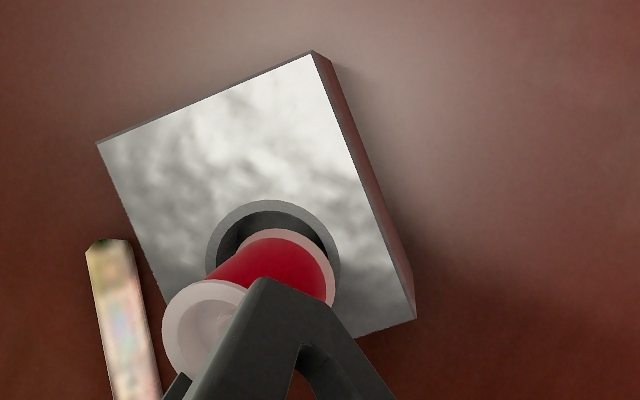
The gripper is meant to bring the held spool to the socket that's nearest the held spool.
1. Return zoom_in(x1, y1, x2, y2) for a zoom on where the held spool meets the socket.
zoom_in(140, 110, 430, 400)
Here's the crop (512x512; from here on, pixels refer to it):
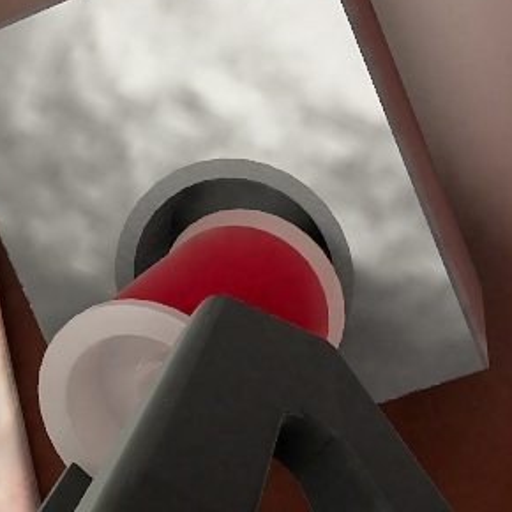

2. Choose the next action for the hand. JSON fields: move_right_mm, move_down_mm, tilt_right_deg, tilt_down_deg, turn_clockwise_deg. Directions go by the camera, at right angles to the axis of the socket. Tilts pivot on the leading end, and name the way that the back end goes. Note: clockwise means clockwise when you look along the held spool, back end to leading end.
{"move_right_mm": -3.5, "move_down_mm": -1.0, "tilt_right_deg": 11, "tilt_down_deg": -7, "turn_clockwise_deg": 0}
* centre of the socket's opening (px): [232, 278]
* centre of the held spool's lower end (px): [253, 299]
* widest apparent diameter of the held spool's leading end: 195 px
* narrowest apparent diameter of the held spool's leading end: 165 px
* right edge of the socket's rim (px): [334, 281]
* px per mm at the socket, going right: 8.1
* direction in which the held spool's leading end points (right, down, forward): [0.32, -0.28, 0.91]
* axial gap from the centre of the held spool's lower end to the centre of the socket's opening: 5 mm
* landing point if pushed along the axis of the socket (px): [261, 287]
